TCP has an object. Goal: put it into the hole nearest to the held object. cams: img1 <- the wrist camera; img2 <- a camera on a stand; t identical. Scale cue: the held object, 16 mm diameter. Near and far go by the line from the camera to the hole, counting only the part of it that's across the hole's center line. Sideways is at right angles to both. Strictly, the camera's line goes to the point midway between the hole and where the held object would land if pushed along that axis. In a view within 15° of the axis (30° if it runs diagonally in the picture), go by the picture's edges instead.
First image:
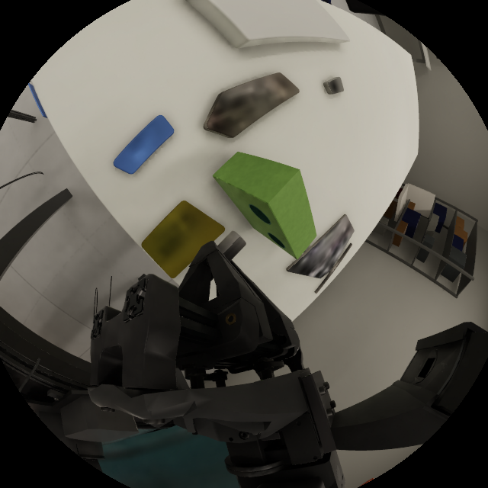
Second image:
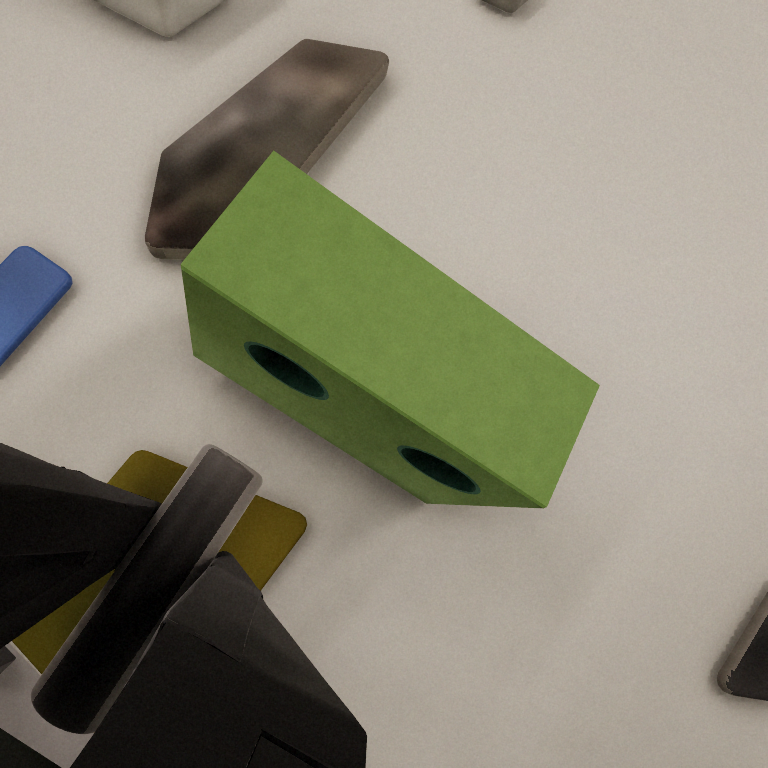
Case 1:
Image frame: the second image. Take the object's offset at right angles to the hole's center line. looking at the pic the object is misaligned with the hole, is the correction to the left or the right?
to the left
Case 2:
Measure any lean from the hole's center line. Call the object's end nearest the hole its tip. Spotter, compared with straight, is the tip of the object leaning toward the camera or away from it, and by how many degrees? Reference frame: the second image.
Toward the camera, 2.0°
